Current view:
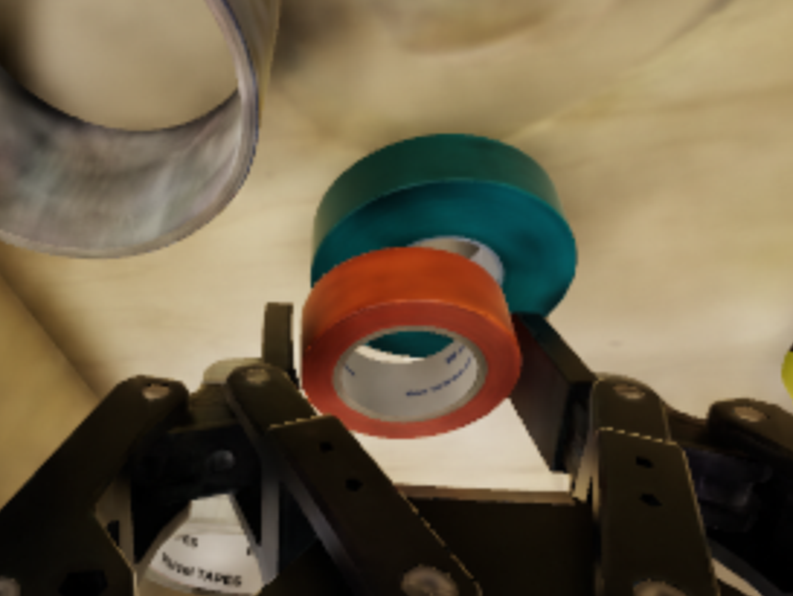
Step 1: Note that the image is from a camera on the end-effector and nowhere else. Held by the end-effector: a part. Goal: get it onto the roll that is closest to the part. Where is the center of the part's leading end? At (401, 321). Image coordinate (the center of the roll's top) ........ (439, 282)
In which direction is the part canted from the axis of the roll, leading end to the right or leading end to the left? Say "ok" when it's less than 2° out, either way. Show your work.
Leading end at (401, 321)
10 mm back along its center line: (404, 350)
If it were straight, that would be at (403, 352)
The difference has a component of 2.0 px to the right
At about 4.03 px/mm, that's 2.0 / 4.03 = 0.5 mm
Its rear end leans asin(0.5 / 10) = 3° that way, so its leading end points to the left
=> left
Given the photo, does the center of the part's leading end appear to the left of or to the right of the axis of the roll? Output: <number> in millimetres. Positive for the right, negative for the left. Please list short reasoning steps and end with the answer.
Leading end at (401, 321), roll at (439, 282)
Gap along the axis ≈ 16.8 mm
Pushed straight on, it lands at (397, 275)
Its miss has a component of 41.1 px to the left
Scale that way ≈ 3.64 px/mm
Offset = 41.1 / 3.64 = 11.3 mm
=> -11.3
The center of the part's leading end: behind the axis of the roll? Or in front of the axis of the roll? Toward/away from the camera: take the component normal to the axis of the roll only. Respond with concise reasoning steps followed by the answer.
Leading end at (401, 321), roll at (439, 282)
Gap along the axis ≈ 16.8 mm
Pushed straight on, it lands at (397, 275)
Its miss has a component of 11.7 px toward the viewer
Scale that way ≈ 2.41 px/mm
Offset = 11.7 / 2.41 = 4.9 mm
=> in front
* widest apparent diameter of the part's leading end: 205 px
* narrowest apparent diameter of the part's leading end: 137 px
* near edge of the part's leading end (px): (390, 245)
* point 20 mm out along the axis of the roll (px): (447, 338)
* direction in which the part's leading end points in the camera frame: [0.05, -0.67, 0.74]
